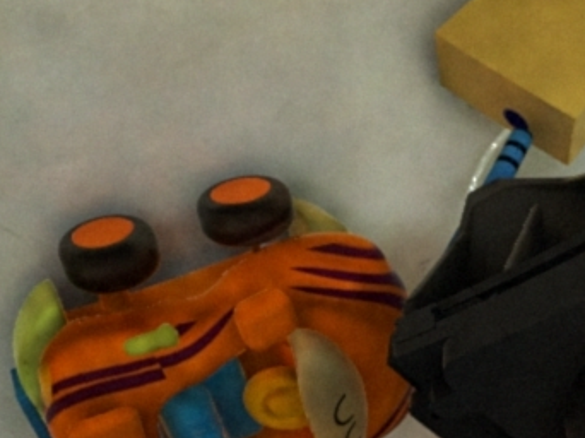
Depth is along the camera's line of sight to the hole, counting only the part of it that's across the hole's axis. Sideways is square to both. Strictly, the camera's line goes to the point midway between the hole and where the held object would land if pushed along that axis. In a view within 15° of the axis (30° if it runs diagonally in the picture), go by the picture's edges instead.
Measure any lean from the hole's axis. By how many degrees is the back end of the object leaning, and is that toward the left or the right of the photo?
11°, toward the right.

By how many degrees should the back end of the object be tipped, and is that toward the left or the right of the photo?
11°, toward the left.

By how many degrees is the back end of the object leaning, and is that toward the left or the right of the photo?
11°, toward the right.

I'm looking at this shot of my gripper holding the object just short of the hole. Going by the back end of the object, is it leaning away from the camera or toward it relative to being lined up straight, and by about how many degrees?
Toward the camera, 14°

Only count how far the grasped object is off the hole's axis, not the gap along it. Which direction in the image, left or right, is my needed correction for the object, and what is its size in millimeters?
Left, 5.1 mm

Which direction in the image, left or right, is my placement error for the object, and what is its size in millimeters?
Right, 5.1 mm

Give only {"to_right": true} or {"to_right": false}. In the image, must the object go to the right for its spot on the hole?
{"to_right": false}
